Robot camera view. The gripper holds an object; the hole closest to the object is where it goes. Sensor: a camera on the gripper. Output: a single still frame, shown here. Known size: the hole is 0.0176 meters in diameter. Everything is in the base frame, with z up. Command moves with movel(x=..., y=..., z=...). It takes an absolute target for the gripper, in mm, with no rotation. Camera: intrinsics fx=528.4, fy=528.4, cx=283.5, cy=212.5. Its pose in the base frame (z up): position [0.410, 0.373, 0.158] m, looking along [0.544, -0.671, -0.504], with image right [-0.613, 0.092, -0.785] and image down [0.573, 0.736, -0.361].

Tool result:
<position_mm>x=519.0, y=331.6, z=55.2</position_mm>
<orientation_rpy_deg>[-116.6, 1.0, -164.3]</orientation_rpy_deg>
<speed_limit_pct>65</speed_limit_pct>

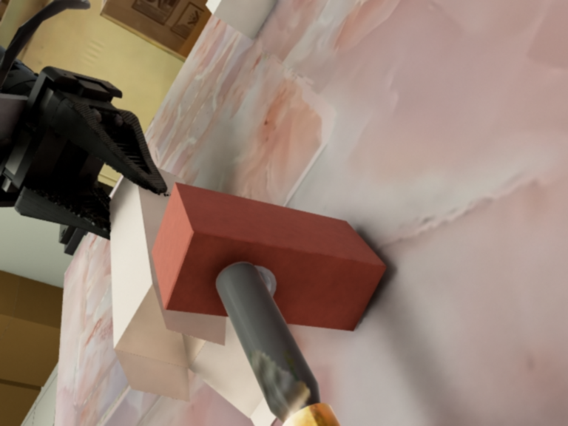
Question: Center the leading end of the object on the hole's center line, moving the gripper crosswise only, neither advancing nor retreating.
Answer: movel(x=523.1, y=333.3, z=45.8)
